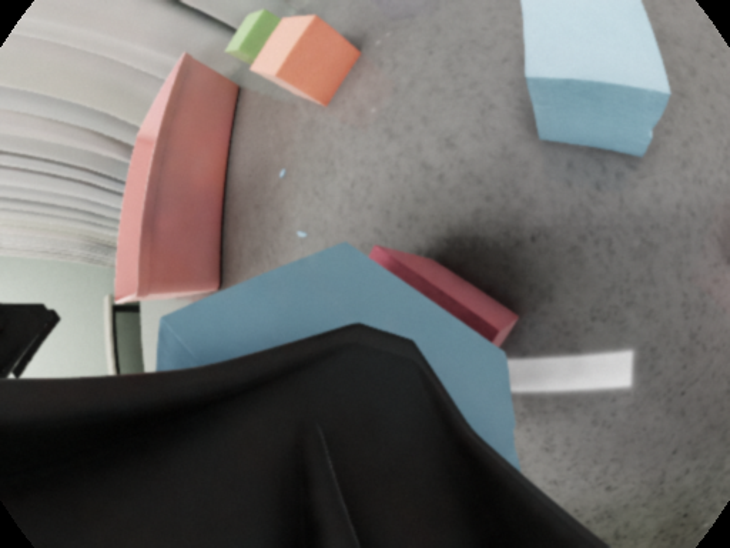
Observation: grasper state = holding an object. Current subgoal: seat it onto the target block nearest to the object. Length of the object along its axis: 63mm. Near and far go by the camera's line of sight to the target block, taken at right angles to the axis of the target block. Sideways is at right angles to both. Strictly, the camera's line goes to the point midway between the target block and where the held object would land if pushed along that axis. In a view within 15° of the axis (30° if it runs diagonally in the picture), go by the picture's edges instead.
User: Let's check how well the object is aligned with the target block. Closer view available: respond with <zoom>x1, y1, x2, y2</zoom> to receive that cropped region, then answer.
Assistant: <zoom>220, 98, 670, 548</zoom>
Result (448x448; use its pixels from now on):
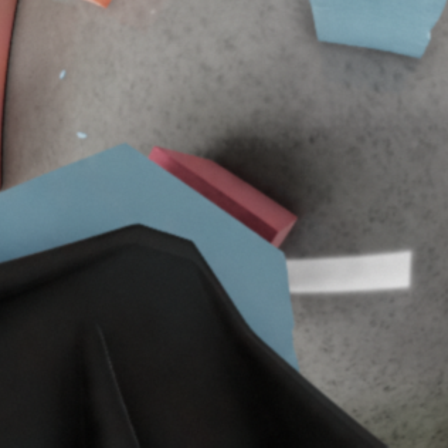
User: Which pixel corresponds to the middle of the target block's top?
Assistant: (171, 247)
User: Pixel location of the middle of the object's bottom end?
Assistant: (154, 266)
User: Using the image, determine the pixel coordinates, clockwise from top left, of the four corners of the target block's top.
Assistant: (153, 143), (279, 231), (187, 347), (96, 255)
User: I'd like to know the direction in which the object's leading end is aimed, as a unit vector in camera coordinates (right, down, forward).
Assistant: [0.34, -0.23, 0.91]
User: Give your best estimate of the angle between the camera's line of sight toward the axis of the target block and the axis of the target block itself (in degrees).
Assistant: 32
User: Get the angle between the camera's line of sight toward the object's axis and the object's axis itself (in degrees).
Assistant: 36
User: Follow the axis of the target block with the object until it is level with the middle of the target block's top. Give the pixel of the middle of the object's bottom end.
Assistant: (181, 257)
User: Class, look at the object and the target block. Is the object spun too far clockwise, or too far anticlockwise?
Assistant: clockwise
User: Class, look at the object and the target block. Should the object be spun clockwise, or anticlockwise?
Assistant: anticlockwise
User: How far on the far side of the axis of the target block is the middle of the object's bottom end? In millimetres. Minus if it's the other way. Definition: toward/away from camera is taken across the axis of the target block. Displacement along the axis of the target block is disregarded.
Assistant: -3.0
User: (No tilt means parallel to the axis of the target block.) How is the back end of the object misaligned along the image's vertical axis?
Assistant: Tilted down
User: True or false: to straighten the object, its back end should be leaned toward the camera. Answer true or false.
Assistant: false
